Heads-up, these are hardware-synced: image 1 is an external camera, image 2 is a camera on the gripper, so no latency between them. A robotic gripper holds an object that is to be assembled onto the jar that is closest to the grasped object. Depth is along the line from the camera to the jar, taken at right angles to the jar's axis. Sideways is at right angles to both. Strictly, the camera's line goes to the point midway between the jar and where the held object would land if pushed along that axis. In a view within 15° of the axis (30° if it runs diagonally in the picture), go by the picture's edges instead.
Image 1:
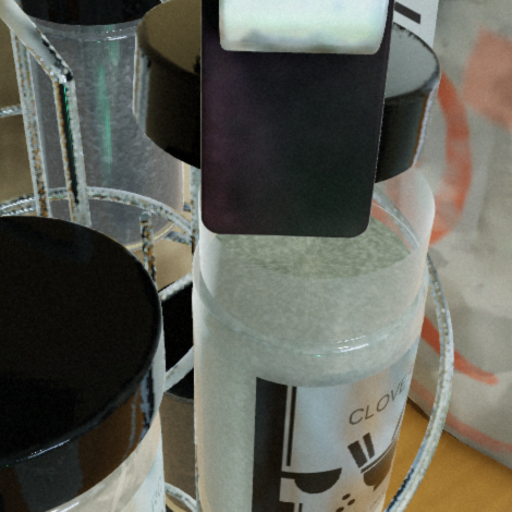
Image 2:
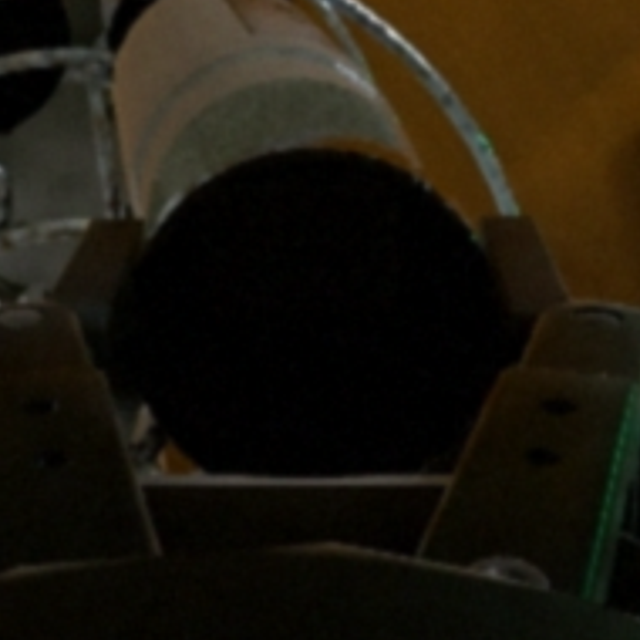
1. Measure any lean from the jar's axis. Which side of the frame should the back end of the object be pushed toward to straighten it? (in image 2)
Right

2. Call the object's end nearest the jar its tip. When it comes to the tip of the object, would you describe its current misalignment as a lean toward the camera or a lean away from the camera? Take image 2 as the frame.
Away

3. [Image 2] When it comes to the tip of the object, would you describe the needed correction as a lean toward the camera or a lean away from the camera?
Toward

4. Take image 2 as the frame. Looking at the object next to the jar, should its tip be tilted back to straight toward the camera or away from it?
Its tip should be tilted back toward the camera.

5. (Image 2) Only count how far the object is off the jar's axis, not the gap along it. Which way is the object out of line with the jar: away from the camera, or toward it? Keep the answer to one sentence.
It is out of line away from the camera.
